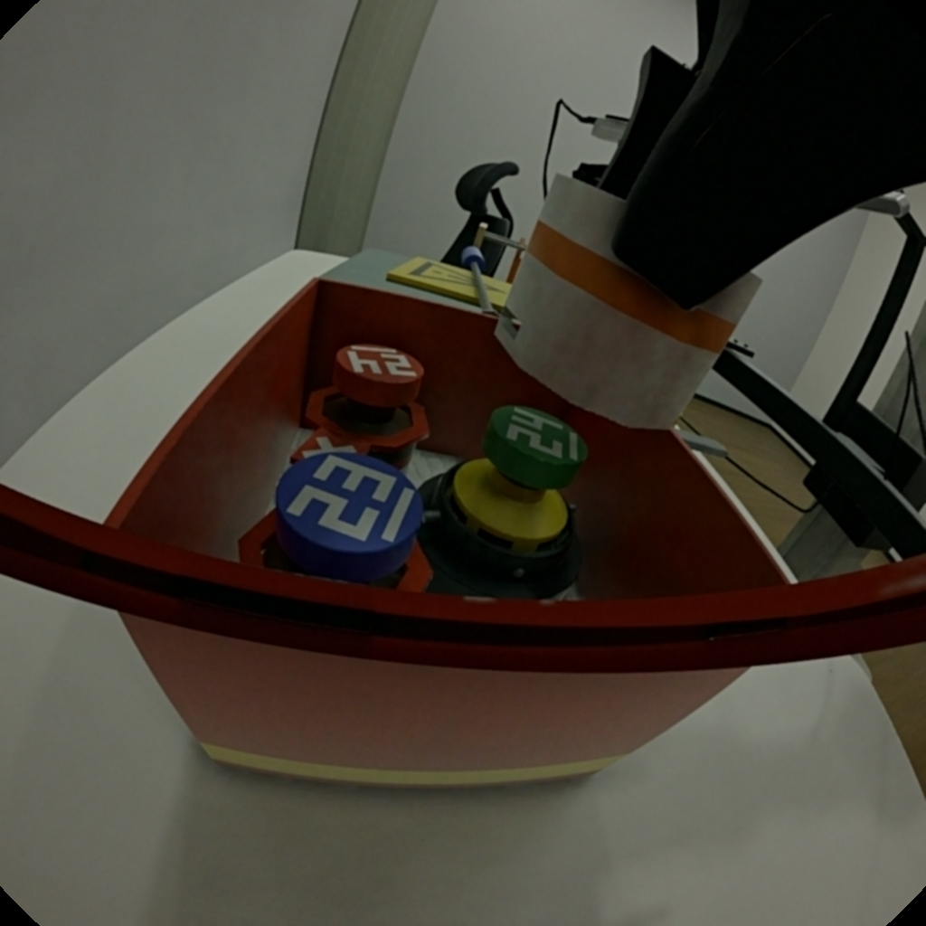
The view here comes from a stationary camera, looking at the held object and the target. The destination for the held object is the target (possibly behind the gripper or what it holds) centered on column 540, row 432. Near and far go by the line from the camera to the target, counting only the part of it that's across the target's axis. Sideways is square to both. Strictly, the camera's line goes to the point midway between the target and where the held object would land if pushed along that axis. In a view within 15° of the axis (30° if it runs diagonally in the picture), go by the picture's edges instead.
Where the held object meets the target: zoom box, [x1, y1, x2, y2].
[420, 110, 760, 450]
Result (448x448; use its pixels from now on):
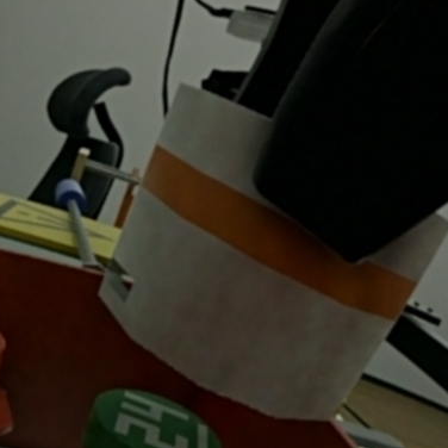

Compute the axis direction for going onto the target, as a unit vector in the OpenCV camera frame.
[-0.28, 0.79, 0.54]

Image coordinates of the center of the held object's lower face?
[227, 331]

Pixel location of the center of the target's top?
[159, 424]

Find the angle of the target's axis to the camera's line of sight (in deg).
64.9

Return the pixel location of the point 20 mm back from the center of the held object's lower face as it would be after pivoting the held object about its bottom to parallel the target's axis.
[260, 253]

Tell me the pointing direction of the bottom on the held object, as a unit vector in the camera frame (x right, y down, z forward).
[-0.29, 0.71, 0.65]

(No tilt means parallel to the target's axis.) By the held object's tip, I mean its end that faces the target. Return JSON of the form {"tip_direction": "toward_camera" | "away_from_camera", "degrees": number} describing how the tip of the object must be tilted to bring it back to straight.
{"tip_direction": "toward_camera", "degrees": 7.0}

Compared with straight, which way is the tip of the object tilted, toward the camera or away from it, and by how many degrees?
Away from the camera, 7.0°

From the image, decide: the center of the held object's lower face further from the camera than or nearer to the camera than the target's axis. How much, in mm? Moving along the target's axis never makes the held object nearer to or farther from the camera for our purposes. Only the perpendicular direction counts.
6.6 mm further

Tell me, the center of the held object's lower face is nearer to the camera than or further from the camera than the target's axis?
further

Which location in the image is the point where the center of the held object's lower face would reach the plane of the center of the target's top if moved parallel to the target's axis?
[185, 424]
